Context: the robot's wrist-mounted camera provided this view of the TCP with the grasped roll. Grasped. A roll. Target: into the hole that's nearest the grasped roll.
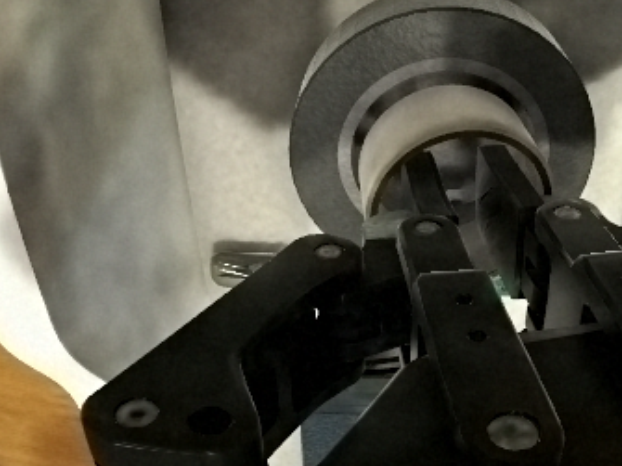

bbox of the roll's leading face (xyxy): [358, 84, 528, 237]
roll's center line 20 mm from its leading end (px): [460, 207]
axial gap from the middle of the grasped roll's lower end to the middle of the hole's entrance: 2.7 mm
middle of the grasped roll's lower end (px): [445, 165]
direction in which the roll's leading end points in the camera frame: [-0.02, -0.39, 0.92]
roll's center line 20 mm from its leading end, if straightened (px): [451, 208]
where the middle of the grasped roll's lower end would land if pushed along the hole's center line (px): [444, 160]
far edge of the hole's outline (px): [455, 233]
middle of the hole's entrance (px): [444, 158]
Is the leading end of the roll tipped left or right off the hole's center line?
left
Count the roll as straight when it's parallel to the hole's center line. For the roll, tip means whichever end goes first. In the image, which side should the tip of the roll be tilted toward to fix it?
Right
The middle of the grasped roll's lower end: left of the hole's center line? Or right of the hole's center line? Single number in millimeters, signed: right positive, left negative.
0.0
